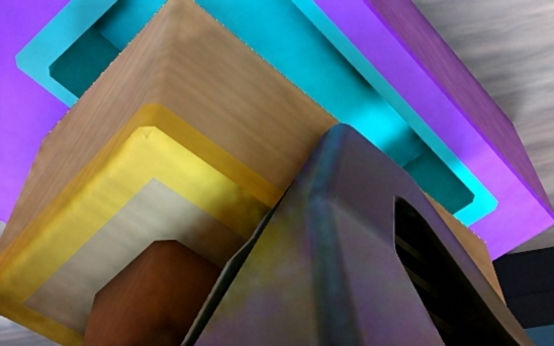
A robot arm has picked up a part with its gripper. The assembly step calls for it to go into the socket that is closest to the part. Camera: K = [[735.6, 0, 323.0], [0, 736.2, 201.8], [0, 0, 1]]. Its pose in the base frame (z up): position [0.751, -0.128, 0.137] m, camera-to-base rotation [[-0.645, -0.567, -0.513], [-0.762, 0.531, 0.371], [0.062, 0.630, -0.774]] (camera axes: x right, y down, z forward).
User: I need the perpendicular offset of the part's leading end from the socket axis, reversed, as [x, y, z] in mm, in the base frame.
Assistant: [0.0, -0.1, 0.0]
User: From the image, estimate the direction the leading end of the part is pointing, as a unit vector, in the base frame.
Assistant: [-0.01, -0.01, -1.00]
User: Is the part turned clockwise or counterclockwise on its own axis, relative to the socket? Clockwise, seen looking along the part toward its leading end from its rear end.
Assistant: counterclockwise
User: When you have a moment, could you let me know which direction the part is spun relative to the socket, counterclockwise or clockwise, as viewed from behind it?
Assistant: Counterclockwise
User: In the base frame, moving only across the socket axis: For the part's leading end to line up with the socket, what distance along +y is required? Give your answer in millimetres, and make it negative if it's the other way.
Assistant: -0.1
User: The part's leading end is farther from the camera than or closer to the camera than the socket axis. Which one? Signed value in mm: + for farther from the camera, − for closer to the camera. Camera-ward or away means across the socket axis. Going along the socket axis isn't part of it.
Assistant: 0.1
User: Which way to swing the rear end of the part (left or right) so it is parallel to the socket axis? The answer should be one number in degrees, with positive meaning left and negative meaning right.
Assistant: -1
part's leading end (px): (281, 194)
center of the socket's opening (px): (279, 140)
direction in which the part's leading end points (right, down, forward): [-0.05, -0.63, 0.78]
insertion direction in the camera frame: [-0.06, -0.63, 0.77]
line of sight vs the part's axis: 38 deg
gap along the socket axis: 14.5 mm
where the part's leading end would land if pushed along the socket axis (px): (279, 141)
